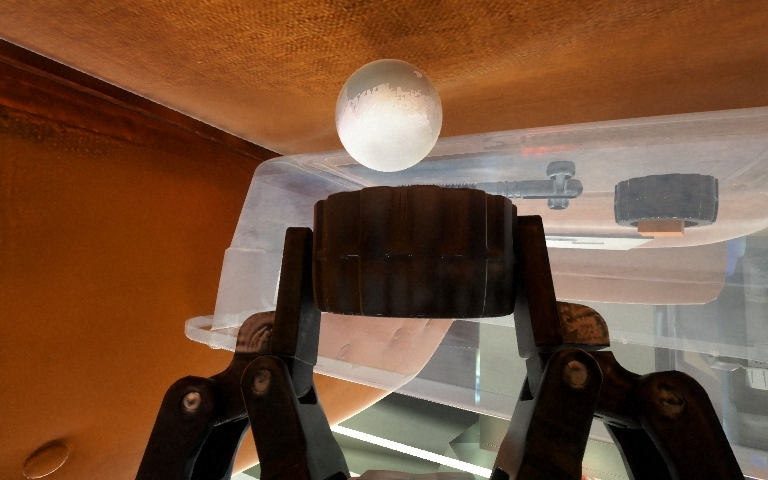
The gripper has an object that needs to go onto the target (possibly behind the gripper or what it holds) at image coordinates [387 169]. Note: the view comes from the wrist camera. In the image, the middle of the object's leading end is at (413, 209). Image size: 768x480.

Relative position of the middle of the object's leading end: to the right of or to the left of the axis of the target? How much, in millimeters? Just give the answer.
9 mm right

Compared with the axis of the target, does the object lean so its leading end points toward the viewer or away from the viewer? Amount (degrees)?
2.5° away

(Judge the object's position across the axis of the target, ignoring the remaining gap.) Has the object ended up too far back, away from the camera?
No

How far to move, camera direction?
9 mm away from the camera.

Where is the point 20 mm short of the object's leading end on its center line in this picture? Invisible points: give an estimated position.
(412, 273)

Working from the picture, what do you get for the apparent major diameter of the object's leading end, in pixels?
201

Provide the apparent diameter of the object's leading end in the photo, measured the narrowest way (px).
43

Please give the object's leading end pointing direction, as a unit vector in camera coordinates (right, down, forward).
[0.02, -0.99, 0.13]

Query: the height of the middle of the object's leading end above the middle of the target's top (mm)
15

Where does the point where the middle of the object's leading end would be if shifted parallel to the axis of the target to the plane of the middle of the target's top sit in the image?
(414, 161)

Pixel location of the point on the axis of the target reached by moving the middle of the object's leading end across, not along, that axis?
(386, 213)

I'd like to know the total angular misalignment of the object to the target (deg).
2.6
